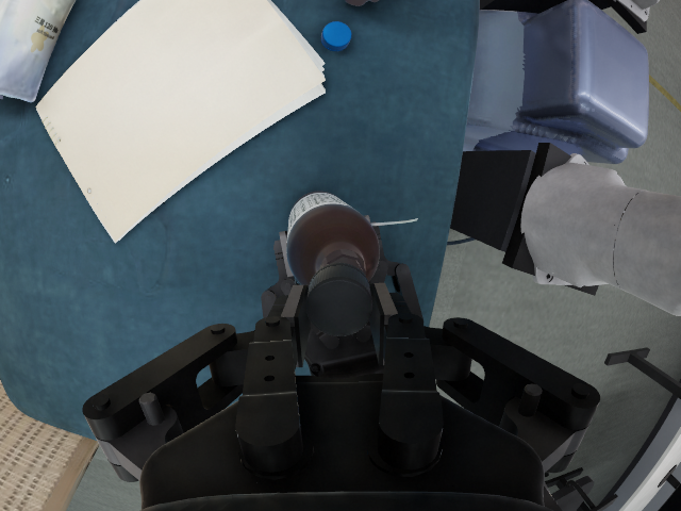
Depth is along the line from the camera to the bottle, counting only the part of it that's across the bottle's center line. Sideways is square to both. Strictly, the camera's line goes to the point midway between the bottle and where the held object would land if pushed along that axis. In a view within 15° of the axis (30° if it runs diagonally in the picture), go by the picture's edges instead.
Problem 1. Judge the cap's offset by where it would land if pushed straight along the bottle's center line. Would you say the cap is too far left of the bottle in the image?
Yes

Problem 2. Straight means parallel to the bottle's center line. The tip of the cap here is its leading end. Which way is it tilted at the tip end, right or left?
right
